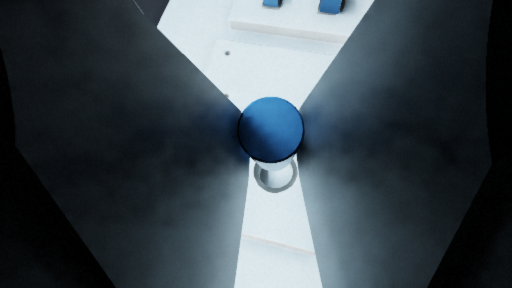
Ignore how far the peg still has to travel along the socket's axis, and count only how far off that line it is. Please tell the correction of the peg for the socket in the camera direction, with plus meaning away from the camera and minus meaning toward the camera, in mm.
+5 mm
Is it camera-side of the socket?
Yes.
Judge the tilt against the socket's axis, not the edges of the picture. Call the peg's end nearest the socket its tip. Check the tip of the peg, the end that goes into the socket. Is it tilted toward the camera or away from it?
Away from it
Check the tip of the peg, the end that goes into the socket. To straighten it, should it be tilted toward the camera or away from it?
Toward the camera
